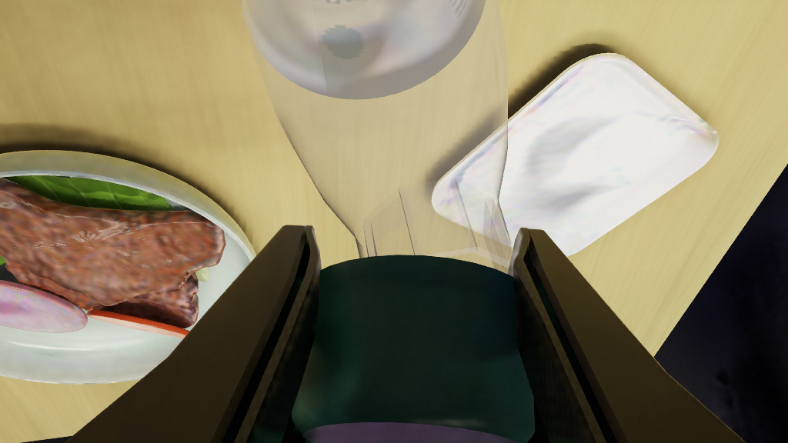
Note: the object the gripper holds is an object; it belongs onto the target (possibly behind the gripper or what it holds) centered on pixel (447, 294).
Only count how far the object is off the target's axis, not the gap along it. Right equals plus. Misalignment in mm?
-5 mm
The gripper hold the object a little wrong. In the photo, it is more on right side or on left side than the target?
Left side
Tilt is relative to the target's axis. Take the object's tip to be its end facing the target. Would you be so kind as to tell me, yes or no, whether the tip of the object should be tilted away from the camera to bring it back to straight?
Yes
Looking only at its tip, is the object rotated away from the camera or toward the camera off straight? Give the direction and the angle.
Toward the camera, 10°
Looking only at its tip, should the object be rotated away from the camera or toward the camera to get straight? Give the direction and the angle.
Away from the camera, 10°
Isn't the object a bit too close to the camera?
Yes
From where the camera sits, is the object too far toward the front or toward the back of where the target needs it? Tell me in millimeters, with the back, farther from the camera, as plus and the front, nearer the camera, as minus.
-16 mm
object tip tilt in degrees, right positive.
15
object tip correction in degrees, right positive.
-15
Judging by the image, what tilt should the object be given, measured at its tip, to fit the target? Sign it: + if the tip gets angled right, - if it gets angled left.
-15°
